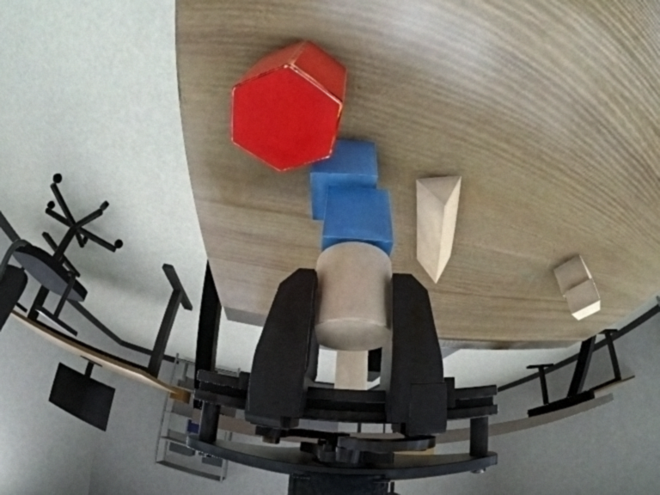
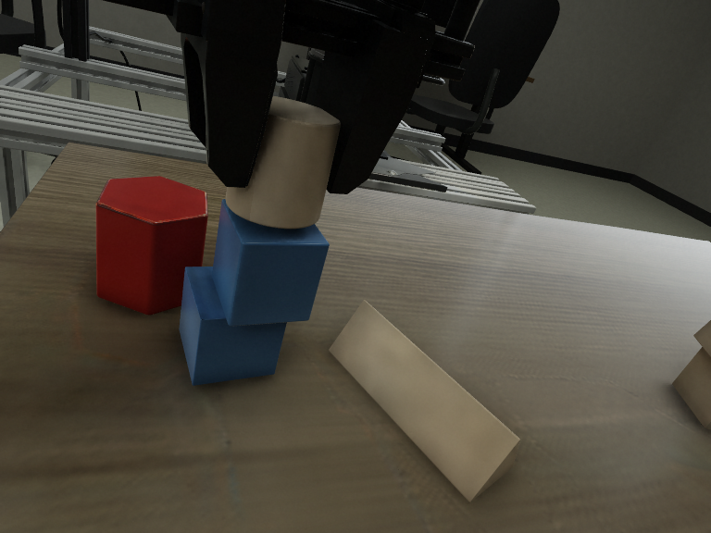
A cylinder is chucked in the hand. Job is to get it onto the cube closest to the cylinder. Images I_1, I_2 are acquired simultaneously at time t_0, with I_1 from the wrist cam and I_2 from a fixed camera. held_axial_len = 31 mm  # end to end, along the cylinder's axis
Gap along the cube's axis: 3.1 mm
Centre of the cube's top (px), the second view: (274, 220)
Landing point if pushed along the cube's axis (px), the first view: (354, 258)

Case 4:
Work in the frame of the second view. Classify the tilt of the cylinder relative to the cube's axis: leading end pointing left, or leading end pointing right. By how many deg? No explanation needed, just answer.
Right, 1°
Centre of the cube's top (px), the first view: (354, 261)

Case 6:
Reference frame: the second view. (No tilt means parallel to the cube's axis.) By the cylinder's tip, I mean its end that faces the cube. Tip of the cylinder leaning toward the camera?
Yes
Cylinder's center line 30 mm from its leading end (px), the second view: (290, 110)
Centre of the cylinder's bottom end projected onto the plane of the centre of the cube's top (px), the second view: (271, 217)
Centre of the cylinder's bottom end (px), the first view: (354, 264)
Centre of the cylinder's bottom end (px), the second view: (273, 208)
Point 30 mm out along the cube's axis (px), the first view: (352, 330)
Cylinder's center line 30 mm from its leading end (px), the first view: (351, 336)

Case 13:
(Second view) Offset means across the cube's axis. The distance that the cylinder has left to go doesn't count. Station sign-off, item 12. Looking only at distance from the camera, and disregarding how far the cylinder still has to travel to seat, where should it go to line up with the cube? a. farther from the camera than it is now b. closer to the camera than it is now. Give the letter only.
b

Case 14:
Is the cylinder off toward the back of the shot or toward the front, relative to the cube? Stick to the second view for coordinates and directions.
Toward the back

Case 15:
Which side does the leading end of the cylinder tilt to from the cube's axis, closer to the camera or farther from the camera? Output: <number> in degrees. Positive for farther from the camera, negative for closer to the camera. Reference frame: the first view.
2

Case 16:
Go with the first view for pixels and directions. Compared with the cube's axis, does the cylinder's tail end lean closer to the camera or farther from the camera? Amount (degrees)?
Closer, 2°
